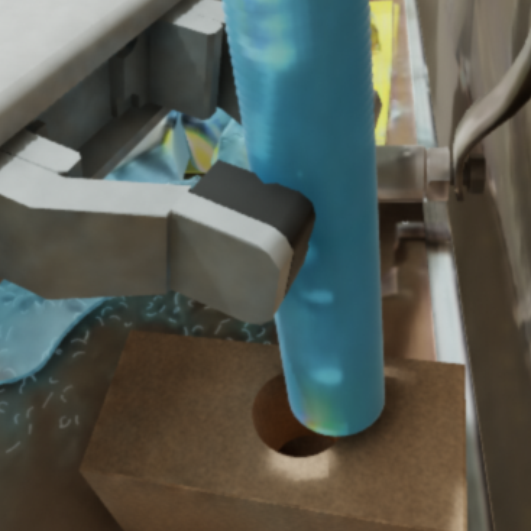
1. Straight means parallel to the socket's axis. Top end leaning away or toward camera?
away

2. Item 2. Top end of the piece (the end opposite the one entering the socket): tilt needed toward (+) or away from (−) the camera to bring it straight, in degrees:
8°

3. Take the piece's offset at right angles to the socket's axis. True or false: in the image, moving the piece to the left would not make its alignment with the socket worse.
True
